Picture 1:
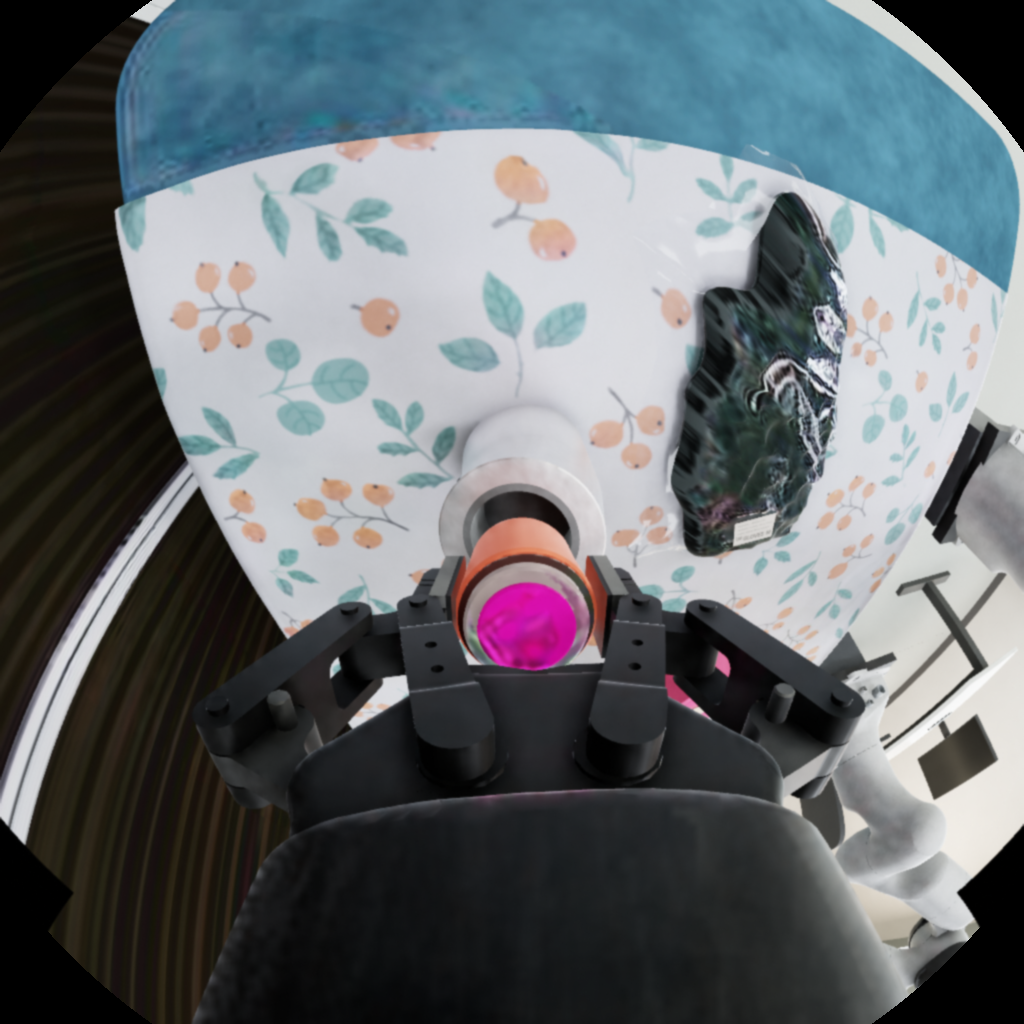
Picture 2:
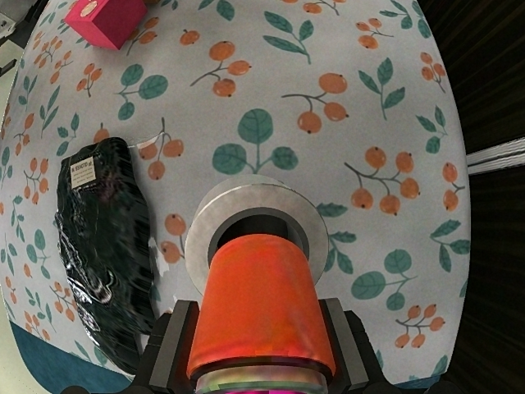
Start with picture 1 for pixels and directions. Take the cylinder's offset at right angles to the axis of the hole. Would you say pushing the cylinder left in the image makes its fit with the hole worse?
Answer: No

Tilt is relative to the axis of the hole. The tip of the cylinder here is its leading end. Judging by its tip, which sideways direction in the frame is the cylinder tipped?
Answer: Left

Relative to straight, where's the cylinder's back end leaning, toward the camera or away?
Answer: It's leaning toward the camera.

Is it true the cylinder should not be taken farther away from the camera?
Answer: Yes
